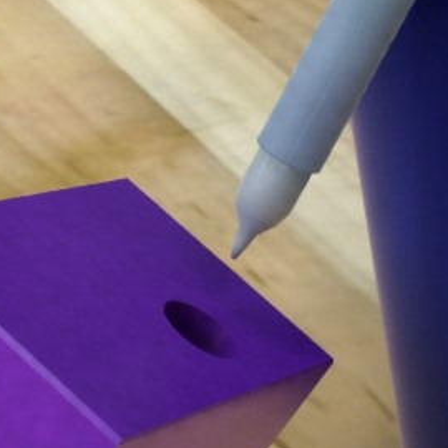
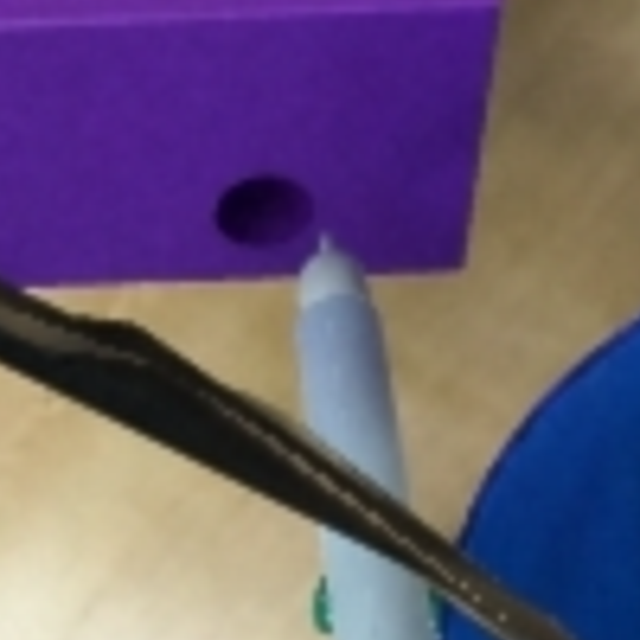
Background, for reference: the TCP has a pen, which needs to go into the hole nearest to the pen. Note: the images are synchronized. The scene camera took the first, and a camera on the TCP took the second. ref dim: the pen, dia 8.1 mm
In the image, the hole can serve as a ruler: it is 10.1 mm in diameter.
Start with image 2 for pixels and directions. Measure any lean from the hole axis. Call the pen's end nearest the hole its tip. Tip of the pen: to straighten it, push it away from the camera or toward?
Toward

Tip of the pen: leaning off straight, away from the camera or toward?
Away

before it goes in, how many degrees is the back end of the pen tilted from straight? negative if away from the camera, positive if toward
+7.2°

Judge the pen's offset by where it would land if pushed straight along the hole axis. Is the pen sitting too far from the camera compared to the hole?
No

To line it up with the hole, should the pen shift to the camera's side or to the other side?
the other side

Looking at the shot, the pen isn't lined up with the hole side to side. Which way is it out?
Right
